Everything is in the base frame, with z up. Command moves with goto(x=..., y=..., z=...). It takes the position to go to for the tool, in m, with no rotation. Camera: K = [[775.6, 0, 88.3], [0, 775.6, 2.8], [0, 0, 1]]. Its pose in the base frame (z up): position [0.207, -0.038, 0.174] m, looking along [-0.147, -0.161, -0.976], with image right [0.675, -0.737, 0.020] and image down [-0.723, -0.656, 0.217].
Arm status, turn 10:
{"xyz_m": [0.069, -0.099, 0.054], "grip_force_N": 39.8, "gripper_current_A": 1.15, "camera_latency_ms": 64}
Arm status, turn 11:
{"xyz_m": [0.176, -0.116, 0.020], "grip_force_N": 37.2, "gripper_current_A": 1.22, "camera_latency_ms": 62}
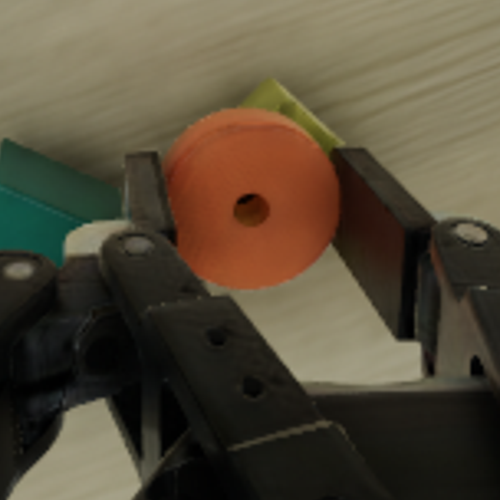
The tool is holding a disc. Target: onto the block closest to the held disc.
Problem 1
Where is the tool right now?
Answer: [0.176, -0.116, 0.020]
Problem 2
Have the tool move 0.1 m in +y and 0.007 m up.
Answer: goto(x=0.176, y=-0.016, z=0.027)
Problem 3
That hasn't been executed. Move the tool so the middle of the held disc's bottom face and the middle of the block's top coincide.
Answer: goto(x=0.181, y=-0.126, z=0.016)
